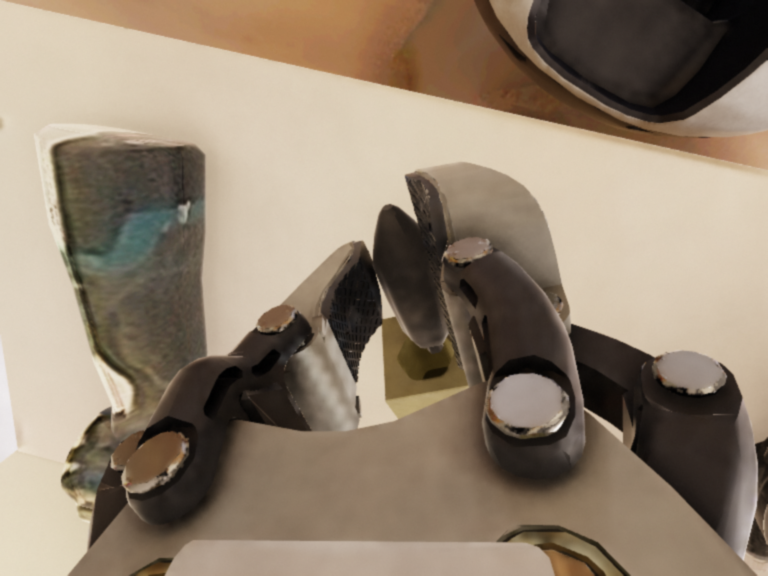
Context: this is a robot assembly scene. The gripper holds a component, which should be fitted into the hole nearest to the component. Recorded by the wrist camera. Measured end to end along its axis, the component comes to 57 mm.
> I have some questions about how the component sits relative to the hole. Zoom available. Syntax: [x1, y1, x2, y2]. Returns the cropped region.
[280, 120, 590, 430]
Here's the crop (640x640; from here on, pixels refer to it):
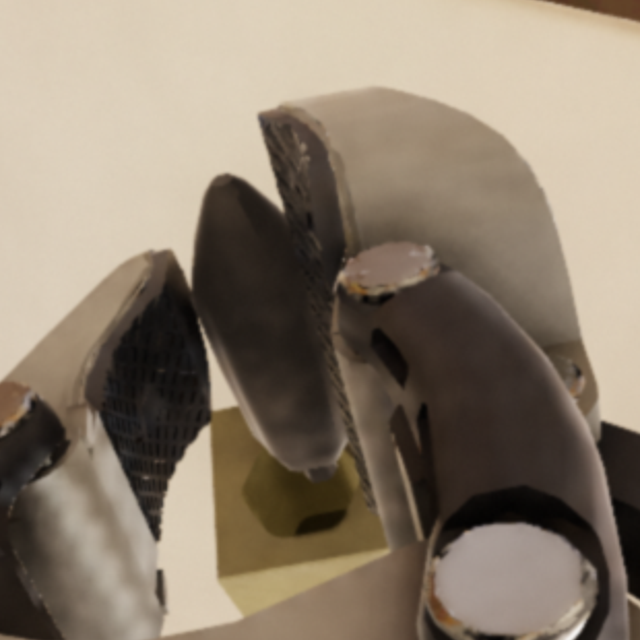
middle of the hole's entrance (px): [300, 483]
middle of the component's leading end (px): [320, 470]
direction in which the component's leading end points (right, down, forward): [0.30, 0.74, 0.60]
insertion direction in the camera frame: [0.30, 0.59, 0.75]
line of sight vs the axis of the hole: 32°
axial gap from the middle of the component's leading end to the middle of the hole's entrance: 6 mm
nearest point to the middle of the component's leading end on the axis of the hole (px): [292, 467]
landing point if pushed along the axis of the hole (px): [327, 486]
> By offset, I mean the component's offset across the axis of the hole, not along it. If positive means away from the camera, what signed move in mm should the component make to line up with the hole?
+3 mm
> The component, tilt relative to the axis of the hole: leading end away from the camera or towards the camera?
towards
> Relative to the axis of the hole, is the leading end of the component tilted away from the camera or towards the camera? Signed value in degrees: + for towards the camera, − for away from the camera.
11
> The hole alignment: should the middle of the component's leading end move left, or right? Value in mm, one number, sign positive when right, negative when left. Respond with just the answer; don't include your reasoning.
-4
